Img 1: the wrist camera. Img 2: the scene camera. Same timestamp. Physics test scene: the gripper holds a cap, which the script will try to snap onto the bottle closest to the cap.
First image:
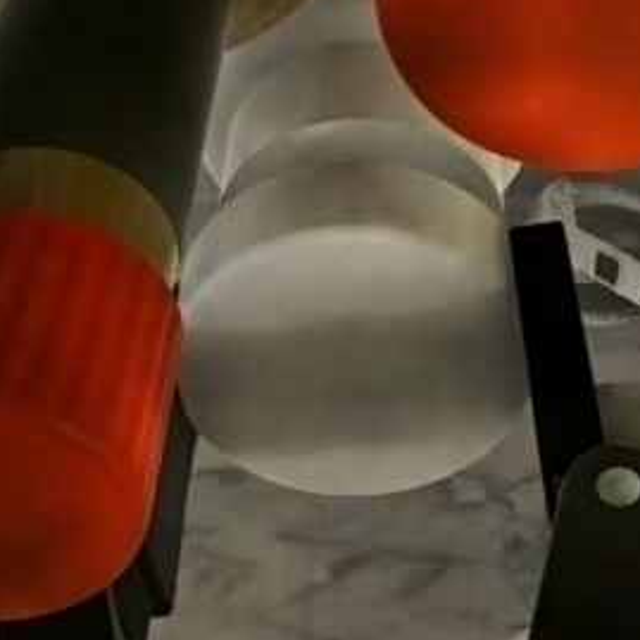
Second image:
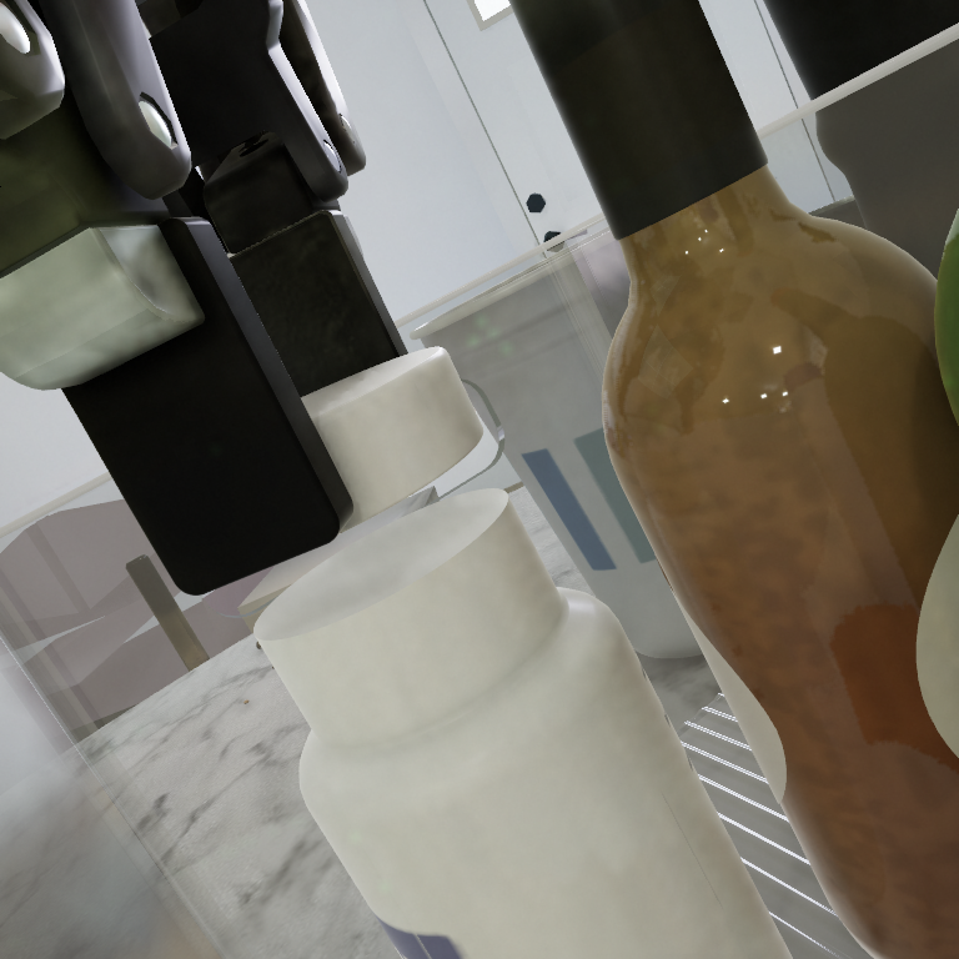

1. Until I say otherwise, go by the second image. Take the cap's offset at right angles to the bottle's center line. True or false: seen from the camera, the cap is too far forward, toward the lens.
False

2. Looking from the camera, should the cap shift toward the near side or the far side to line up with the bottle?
Near side

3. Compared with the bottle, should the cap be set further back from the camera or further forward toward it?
Further forward

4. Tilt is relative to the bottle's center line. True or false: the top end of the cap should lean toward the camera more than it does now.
False

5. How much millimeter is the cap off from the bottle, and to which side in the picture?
1.7 mm to the left

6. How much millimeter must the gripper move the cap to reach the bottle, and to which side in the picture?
1.7 mm to the right

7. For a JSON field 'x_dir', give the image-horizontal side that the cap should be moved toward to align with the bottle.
right

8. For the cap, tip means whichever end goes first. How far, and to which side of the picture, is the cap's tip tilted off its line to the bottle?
3.2° to the left

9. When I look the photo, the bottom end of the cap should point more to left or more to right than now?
right
